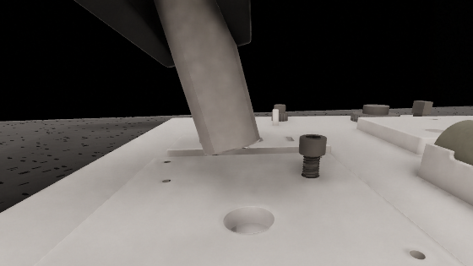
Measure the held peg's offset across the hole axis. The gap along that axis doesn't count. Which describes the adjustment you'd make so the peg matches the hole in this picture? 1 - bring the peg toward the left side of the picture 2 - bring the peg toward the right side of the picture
2

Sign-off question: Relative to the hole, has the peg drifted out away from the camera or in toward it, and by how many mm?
In toward the camera, 4 mm

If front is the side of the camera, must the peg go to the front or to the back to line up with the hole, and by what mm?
To the back, 4 mm.

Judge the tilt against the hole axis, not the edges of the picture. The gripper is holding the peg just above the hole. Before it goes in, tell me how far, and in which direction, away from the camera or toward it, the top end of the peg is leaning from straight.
8.0 degrees, away from the camera

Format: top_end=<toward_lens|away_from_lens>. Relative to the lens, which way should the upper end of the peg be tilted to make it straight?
top_end=toward_lens

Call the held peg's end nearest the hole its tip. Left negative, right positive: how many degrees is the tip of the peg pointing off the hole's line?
12.8°

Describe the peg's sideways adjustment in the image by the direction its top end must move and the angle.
Right, 12.8°

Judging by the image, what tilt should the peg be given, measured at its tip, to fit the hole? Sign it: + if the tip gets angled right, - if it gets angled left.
-12.8°
